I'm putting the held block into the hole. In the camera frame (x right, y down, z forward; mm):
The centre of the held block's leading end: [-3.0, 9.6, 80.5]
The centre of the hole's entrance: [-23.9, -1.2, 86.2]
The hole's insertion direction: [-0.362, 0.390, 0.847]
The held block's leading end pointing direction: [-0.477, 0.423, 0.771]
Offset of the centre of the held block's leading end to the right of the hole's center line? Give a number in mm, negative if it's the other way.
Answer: 19.2
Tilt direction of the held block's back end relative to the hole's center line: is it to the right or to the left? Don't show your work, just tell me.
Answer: right
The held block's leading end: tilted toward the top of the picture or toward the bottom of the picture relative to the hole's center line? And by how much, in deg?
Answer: down, 4°
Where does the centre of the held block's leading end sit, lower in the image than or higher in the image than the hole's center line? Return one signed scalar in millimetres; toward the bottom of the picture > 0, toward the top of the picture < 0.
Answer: 12.3
